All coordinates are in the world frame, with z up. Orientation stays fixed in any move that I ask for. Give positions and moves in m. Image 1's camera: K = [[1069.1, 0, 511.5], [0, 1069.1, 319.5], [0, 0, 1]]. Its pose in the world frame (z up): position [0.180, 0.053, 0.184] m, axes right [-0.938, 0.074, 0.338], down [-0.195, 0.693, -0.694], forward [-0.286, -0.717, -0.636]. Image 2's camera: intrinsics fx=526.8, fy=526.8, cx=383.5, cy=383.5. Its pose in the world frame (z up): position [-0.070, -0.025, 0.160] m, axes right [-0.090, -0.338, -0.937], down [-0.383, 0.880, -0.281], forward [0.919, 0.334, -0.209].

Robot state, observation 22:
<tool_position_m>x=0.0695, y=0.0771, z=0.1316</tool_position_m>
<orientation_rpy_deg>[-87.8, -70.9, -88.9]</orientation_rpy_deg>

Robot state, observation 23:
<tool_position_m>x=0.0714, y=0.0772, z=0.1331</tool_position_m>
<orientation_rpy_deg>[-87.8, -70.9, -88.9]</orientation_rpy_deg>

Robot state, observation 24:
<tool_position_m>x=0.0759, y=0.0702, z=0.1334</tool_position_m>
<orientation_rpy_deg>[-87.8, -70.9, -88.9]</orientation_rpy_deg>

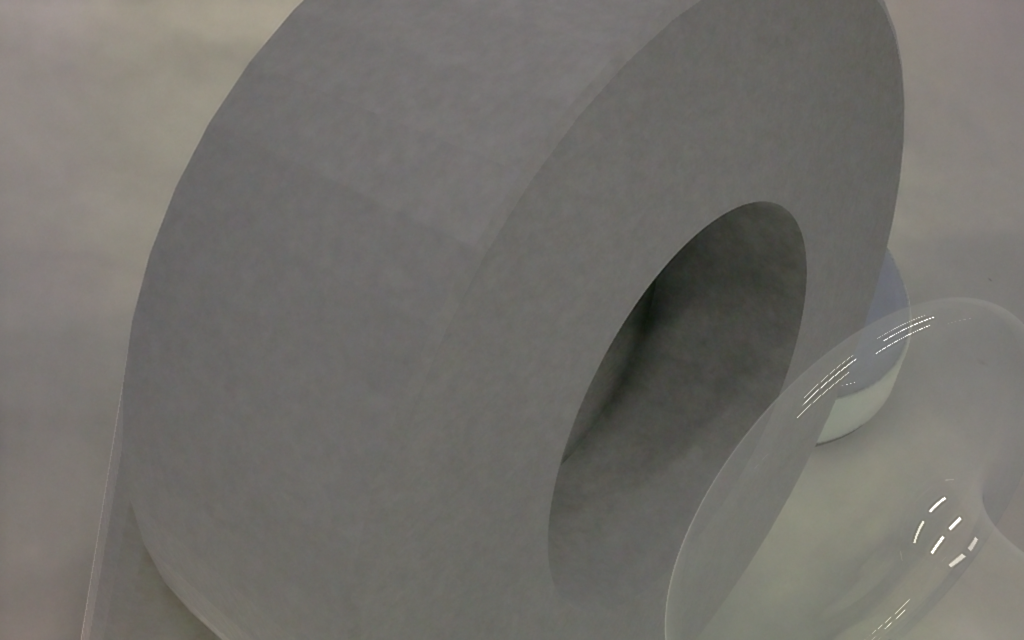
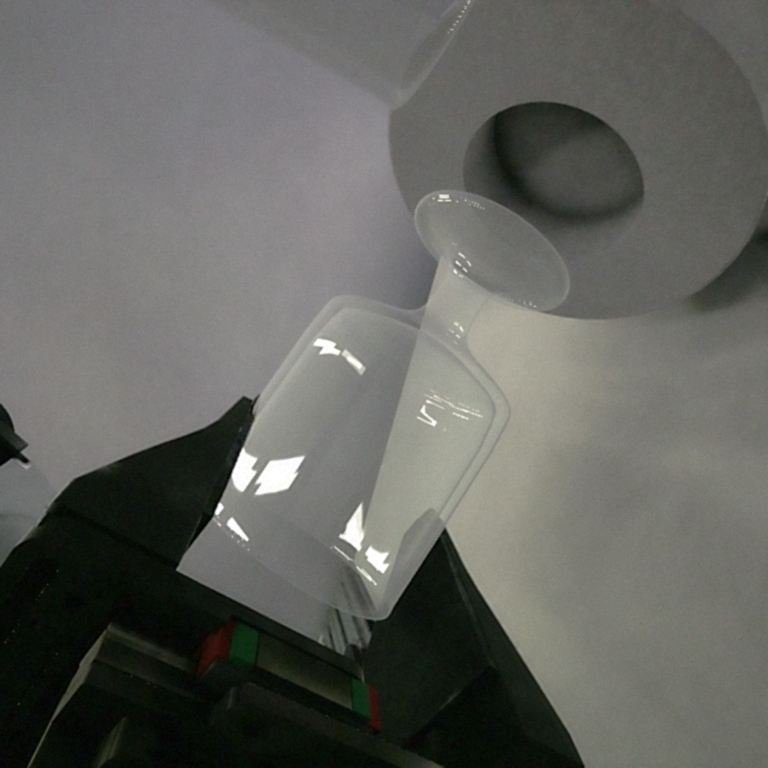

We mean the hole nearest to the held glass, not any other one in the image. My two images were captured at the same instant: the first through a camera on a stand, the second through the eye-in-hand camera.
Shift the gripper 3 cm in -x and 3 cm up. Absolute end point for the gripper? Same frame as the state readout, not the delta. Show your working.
Now at x=0.0759, y=0.0702, z=0.1334
Move by x=-0.0300, y=0.0000, z=0.0300
x: 0.0759 - 0.0300 = 0.0459
y: 0.0702 + 0.0000 = 0.0702
z: 0.1334 + 0.0300 = 0.1634
=> x=0.0459, y=0.0702, z=0.1634
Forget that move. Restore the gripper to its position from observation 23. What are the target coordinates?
x=0.0714, y=0.0772, z=0.1331
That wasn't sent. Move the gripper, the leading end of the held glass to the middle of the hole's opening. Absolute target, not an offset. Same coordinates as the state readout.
x=0.0852, y=0.0473, z=0.1208
